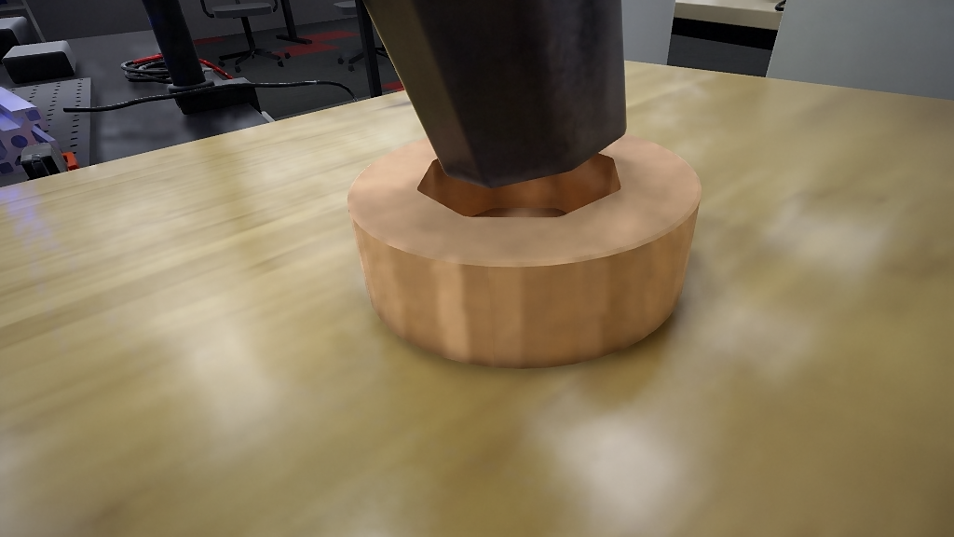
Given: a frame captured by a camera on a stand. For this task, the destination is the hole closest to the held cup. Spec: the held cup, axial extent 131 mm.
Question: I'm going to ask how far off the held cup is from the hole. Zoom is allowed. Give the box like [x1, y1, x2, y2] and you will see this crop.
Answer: [430, 0, 860, 430]
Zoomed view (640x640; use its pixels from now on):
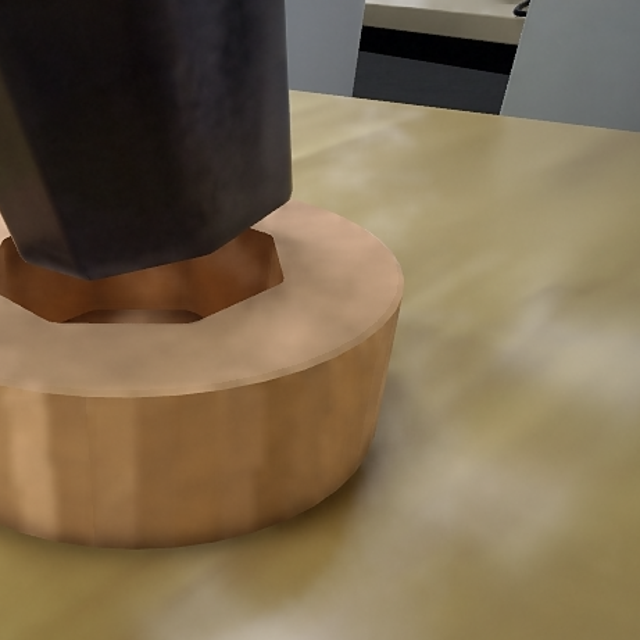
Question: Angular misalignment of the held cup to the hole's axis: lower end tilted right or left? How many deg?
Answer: right, 13°
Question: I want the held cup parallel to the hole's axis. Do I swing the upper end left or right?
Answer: right
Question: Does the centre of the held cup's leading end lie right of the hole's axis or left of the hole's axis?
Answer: right
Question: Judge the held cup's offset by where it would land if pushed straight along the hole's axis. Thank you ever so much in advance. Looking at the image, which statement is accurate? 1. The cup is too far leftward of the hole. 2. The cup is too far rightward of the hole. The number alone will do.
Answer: 2
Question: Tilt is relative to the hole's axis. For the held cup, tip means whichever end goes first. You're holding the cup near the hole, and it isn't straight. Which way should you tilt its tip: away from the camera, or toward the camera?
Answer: toward
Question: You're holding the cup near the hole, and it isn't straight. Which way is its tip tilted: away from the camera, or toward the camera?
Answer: away
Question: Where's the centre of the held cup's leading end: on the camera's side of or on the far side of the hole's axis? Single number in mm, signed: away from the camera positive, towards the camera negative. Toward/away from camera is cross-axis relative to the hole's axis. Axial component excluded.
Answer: 2.9
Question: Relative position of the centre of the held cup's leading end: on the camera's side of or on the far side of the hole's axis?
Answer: far side
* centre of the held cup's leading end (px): (153, 212)
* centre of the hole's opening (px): (131, 257)
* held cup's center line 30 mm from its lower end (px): (112, 49)
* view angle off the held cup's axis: 69°
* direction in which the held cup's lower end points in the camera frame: [0.29, 0.78, 0.55]
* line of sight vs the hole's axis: 68°
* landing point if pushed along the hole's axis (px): (153, 251)
